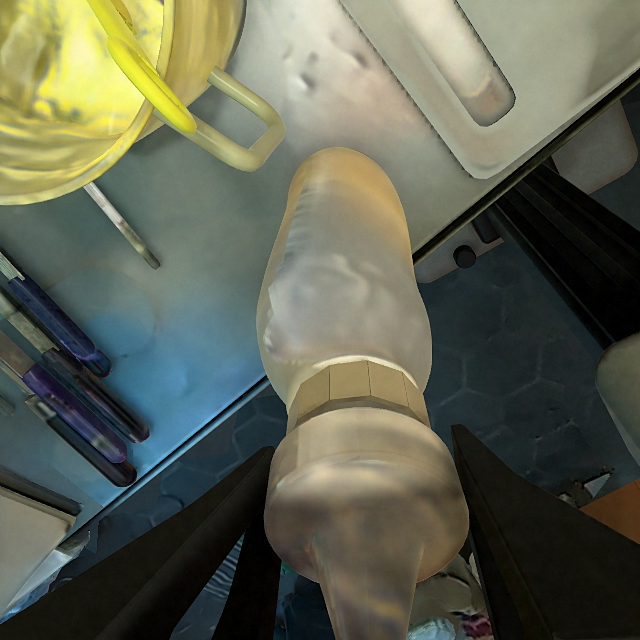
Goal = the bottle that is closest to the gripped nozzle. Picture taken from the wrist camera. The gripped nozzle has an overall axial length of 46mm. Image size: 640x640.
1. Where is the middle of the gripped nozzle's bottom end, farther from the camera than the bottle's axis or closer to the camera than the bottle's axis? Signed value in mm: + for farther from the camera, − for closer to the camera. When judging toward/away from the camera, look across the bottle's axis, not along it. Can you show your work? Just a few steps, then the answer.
Leading end at [361, 472], bottle at [359, 453]
Gap along the axis ≈ 10.1 mm
Pushed straight on, it lands at [359, 442]
Its miss has a component of 11.2 px closer to the camera
Scale that way ≈ 2.79 px/mm
Offset = 11.2 / 2.79 = 4.0 mm
Answer: -4.0

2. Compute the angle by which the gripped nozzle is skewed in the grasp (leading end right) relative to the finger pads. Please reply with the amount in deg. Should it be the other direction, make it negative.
1

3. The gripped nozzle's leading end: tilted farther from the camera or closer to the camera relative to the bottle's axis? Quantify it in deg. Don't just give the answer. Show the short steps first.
If it were straight, the gripped nozzle would be seen about 48° from end-on
It's seen about 48° from end-on
Its tail end leans 48 - 48 = 0°
Answer: 0°

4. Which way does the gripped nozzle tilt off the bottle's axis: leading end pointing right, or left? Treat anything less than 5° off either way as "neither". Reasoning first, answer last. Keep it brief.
Leading end at [361, 472]
30 mm back along its center line: [359, 594]
If it were straight, that would be at [368, 595]
The difference has a component of 9.3 px left
At about 5.28 px/mm, that's 9.3 / 5.28 = 1.8 mm
Its tail end leans asin(1.8 / 30) = 3° that way, so its leading end points right
Answer: neither
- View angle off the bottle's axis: 46°
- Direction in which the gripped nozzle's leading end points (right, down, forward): [0.08, -0.51, 0.86]
